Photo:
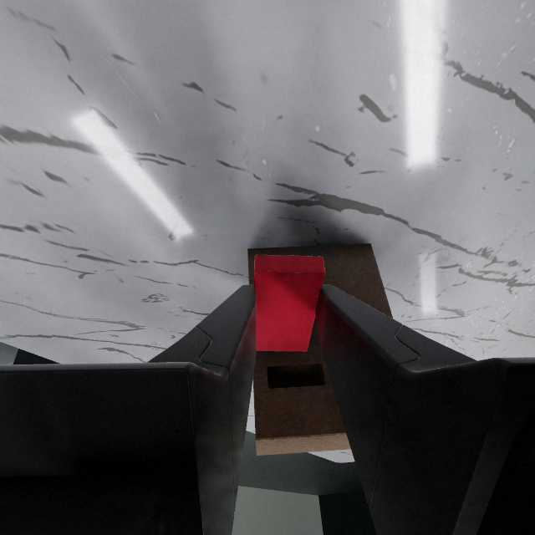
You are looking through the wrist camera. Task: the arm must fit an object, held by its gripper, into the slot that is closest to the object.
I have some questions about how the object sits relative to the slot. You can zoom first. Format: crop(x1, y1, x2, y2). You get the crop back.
crop(180, 230, 370, 420)
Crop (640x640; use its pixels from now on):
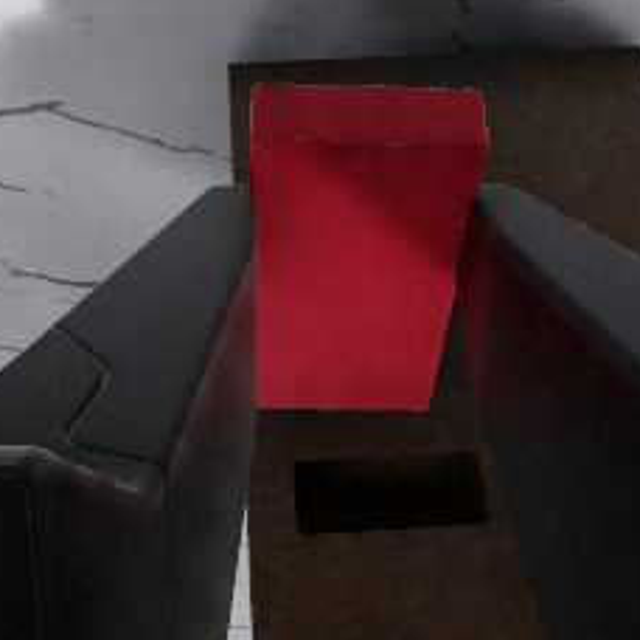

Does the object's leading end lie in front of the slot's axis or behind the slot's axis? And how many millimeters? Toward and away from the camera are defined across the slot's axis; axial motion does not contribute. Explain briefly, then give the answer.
Leading end at (336, 383), slot at (389, 492)
Gap along the axis ≈ 11.4 mm
Pushed straight in, it lands at (332, 424)
Its miss has a component of 56.8 px away from the viewer
Scale that way ≈ 8.39 px/mm
Offset = 56.8 / 8.39 = 6.8 mm
So: 6.8 mm behind

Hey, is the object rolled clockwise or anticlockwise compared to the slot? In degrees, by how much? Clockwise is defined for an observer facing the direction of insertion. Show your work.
Across its leading end, its midline runs from (246, 382) to (426, 385)
Matched to the slot, that would run from (246, 387) to (425, 380)
So it's rolled about 4° clockwise
So: 4° clockwise

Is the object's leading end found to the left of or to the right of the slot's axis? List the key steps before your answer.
Leading end at (336, 383), slot at (389, 492)
Gap along the axis ≈ 11.4 mm
Pushed straight in, it lands at (332, 424)
Its miss has a component of 65.8 px to the left
Scale that way ≈ 8.73 px/mm
Offset = 65.8 / 8.73 = 7.5 mm
So: left

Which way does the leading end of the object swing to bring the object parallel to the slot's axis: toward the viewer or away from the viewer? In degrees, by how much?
6° away

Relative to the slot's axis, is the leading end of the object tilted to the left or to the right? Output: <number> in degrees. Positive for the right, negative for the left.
0

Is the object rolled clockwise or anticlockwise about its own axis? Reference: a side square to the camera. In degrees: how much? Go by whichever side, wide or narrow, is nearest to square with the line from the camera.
7° anticlockwise

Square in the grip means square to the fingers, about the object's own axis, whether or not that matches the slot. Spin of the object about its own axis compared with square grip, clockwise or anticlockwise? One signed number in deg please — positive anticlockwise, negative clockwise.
-2

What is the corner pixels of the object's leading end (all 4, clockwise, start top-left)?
(247, 355), (424, 359), (428, 413), (245, 409)

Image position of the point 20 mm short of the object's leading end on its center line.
(349, 277)

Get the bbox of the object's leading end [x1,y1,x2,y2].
[245, 355, 428, 413]

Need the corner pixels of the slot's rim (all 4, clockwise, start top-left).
(292, 461), (477, 450), (489, 523), (297, 535)

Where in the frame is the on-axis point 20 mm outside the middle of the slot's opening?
(404, 422)

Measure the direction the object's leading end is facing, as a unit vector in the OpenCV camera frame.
[-0.04, 0.67, 0.74]

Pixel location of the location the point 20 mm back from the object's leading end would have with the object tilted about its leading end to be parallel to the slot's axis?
(345, 296)
